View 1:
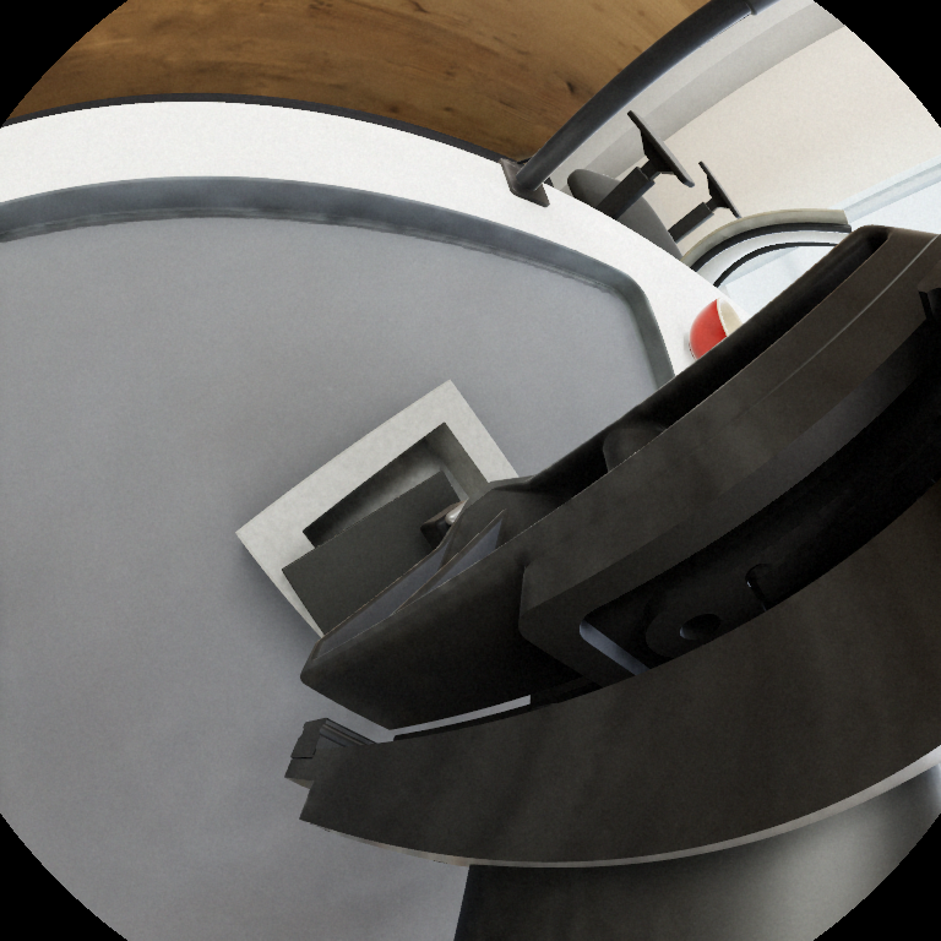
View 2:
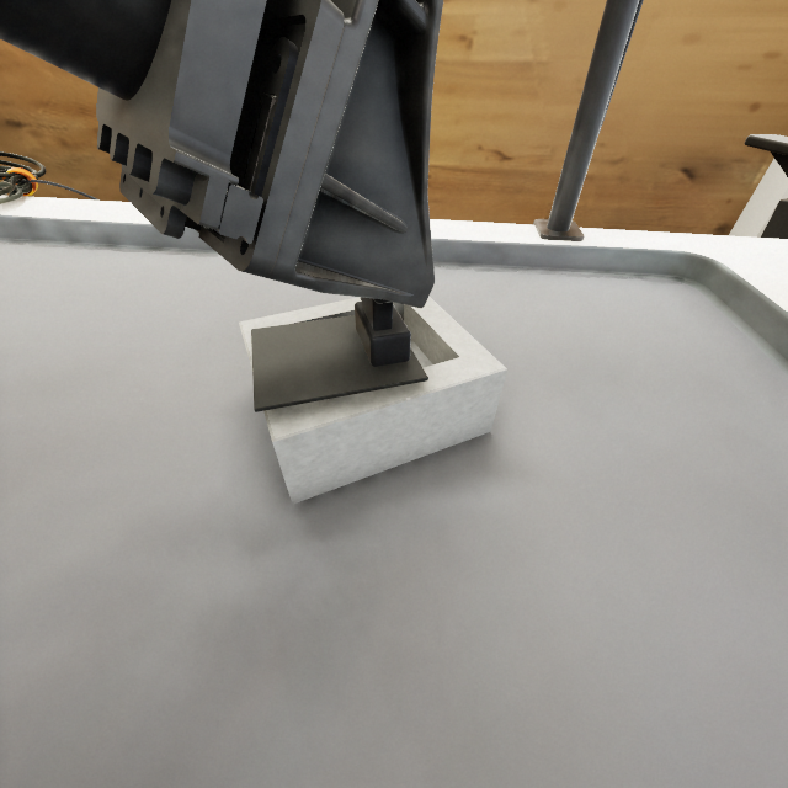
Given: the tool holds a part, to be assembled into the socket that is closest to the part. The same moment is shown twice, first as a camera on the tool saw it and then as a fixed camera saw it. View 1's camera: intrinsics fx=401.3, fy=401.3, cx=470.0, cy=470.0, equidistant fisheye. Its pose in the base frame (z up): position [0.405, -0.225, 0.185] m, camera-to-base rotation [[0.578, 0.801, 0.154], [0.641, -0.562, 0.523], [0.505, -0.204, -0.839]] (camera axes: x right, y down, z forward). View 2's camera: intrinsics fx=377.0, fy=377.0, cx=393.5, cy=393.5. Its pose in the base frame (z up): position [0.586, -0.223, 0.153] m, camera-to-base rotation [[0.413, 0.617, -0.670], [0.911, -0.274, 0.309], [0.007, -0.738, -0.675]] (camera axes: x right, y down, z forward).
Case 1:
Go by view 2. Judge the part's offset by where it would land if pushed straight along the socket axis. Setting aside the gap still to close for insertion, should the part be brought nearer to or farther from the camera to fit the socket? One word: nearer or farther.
farther
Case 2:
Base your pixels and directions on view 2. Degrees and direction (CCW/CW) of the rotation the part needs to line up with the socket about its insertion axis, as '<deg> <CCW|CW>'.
8 CCW
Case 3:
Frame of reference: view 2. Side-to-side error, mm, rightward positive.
-15.7 mm
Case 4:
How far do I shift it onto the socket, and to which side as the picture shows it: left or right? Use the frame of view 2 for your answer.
15.7 mm to the right
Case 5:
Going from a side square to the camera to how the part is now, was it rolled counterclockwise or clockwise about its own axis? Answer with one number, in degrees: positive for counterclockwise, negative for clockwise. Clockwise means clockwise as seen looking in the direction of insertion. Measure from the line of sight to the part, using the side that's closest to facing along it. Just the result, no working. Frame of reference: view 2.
7
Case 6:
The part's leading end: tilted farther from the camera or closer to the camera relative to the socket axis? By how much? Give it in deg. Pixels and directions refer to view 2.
closer, 1°
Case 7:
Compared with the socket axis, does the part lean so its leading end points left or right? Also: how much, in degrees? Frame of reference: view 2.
left, 1°
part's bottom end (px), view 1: (410, 587)
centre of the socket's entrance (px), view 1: (427, 535)
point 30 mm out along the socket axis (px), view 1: (467, 529)
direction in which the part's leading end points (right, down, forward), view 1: [-0.51, 0.23, 0.83]
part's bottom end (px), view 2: (333, 354)
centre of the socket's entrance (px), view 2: (365, 340)
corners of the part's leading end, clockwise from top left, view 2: (251, 332), (388, 313), (428, 381), (255, 413)
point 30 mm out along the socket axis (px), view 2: (362, 284)
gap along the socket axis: 3.2 mm
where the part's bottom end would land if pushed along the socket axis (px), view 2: (334, 360)
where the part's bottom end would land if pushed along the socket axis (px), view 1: (407, 586)
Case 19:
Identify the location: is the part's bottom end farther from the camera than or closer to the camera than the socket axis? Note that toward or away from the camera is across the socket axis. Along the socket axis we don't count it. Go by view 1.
closer
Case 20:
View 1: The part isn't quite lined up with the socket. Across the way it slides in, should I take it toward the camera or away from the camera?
away
